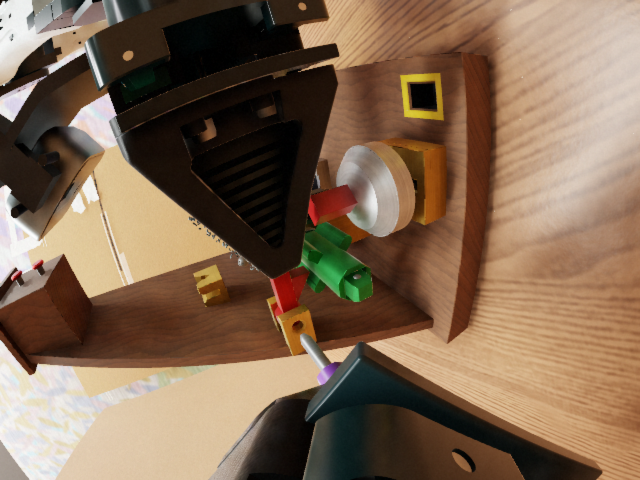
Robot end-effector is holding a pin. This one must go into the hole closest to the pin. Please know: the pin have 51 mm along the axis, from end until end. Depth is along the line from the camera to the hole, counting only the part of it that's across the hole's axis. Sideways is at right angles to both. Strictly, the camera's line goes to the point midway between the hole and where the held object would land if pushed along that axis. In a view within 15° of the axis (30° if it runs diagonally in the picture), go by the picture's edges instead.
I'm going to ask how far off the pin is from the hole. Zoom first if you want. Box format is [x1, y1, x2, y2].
[250, 260, 360, 370]
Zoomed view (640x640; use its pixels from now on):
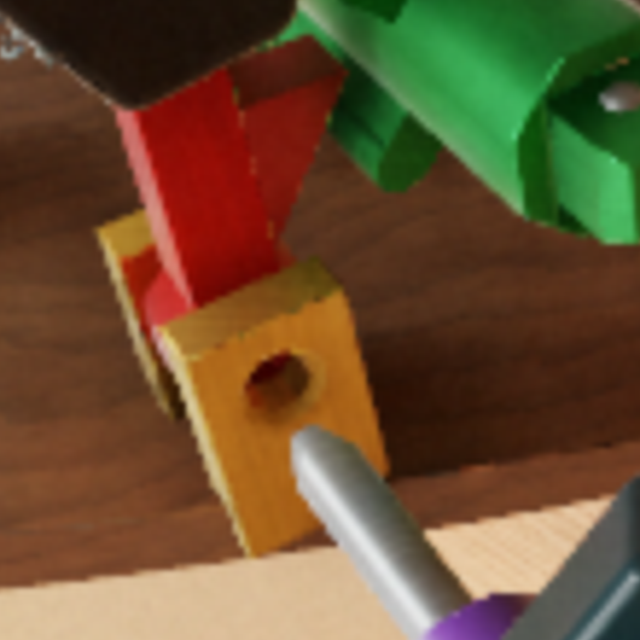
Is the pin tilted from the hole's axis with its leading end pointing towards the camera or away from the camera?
Towards
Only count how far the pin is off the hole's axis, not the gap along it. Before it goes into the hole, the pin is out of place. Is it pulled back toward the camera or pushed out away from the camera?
Pulled back
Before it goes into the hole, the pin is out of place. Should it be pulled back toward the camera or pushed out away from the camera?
Pushed out
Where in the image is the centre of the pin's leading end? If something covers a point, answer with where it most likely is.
(305, 436)
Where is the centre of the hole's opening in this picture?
(283, 387)
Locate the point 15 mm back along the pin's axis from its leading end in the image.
(397, 560)
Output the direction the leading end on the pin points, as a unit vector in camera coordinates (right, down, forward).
[-0.51, -0.45, 0.73]
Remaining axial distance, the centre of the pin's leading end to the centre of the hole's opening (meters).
0.0119 m
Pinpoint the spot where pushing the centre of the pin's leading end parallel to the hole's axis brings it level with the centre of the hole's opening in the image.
(246, 356)
